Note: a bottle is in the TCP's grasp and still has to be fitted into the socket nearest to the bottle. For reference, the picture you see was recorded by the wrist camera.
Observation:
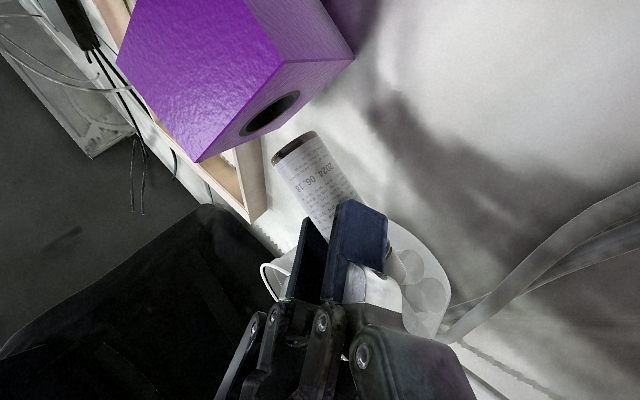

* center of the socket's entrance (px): (270, 114)
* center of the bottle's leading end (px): (291, 144)
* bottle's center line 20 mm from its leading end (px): (317, 182)
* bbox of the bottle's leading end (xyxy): [269, 128, 313, 160]
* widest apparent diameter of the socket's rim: 61 px
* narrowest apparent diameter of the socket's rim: 14 px
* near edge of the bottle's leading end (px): (289, 141)
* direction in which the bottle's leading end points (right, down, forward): [-0.57, -0.82, -0.10]
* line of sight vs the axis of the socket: 78°
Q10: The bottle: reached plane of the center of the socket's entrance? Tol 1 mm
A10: no
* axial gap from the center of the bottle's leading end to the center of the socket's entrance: 14.9 mm
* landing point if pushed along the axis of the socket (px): (270, 115)
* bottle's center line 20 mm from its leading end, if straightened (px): (318, 182)
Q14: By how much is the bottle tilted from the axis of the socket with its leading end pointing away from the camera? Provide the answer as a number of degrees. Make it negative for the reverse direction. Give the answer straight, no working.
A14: +3
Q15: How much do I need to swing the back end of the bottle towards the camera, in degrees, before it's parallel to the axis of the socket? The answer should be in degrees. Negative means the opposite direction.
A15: -3
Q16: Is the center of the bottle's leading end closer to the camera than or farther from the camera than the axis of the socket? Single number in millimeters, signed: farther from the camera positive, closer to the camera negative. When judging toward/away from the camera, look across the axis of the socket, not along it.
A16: +2.5
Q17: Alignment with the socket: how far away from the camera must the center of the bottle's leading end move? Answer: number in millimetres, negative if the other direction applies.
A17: -2.5
